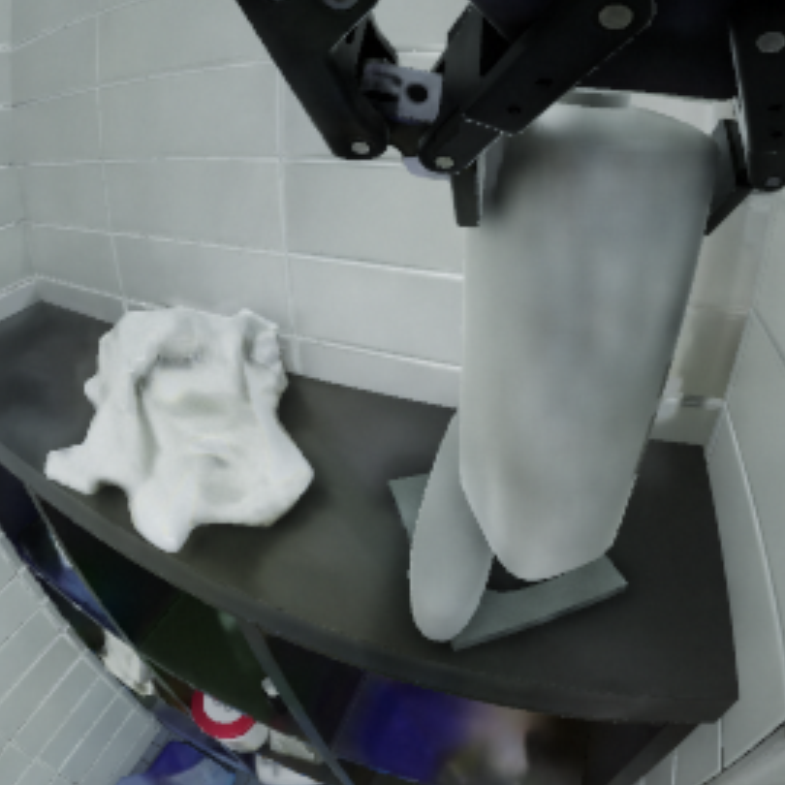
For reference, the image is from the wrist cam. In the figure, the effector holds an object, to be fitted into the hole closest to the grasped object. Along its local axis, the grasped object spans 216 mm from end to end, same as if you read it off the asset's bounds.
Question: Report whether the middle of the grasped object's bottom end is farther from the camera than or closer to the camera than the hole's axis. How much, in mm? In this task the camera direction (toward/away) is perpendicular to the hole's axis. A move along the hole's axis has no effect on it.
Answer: Hard to tell from this view: somewhere between 21.0 mm closer and 11.0 mm closer. I'd look again from closer, or from another side.
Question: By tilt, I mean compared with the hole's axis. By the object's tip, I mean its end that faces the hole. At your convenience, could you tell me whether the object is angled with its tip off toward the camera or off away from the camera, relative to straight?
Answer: Away
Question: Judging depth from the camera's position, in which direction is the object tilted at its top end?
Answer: Toward the camera's position
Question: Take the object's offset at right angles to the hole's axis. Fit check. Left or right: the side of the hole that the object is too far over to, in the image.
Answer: Right
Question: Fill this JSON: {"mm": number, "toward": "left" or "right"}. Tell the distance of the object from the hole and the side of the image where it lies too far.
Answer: {"mm": 12.9, "toward": "right"}
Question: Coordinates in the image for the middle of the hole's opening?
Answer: (506, 529)
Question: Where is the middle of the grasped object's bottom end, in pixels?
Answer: (533, 511)
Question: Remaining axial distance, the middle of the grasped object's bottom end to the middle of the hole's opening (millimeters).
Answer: Hard to tell at this size: about 20 to 51 mm. A closer look would help.
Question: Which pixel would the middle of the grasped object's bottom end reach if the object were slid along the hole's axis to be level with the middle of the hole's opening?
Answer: (526, 556)
